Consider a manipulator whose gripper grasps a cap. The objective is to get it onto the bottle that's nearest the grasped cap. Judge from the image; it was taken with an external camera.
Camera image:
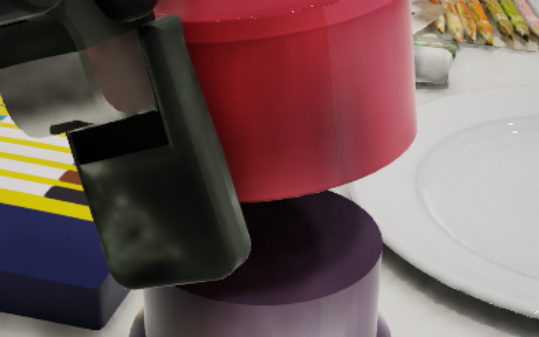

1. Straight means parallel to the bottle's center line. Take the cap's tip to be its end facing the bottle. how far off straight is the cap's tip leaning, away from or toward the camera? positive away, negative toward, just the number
-5°
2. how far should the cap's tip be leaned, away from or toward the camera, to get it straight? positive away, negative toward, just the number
+5°
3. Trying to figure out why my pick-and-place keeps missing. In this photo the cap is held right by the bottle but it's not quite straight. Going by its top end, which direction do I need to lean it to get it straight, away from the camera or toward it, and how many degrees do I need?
Toward the camera, 5°
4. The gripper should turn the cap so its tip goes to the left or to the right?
So the tip goes to the left.
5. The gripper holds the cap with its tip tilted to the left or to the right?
The tip is tilted to the right.
